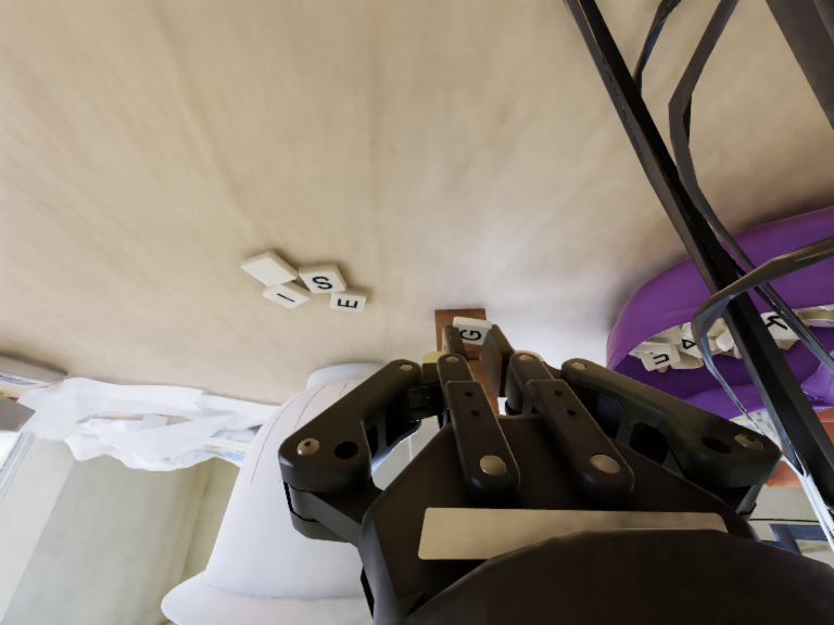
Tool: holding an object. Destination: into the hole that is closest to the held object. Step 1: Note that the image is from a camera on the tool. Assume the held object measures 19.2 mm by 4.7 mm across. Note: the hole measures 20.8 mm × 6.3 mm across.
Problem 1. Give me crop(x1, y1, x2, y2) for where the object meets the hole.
crop(410, 300, 520, 410)
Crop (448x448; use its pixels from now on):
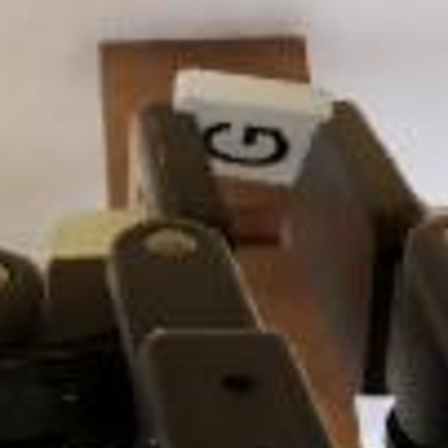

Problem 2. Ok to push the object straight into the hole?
No. Tilt the object's rear end 5° toward the viewer, pivoting on its leading end. Twist it 11° anticlockwise, as seen from its rear end. Move the object 3.3 mm toward the viewer. Then slide it straight in.

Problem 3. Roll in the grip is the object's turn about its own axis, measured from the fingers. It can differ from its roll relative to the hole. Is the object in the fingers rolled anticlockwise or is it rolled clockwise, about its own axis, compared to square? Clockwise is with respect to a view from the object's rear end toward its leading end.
Clockwise

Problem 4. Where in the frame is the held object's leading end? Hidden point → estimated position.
(237, 165)

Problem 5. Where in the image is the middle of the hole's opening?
(221, 227)

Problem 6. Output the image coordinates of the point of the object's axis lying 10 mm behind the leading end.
(246, 128)

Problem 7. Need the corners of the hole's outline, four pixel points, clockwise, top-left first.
(148, 209), (291, 205), (296, 246), (150, 250)

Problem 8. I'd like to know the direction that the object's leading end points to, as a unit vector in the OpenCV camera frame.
[0.02, 0.56, 0.83]

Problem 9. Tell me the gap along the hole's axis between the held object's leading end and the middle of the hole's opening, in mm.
14.8

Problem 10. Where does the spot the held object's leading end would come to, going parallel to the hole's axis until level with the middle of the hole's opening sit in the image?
(226, 207)

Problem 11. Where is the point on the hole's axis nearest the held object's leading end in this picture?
(232, 187)

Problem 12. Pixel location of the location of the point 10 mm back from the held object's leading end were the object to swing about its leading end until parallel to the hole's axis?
(246, 133)
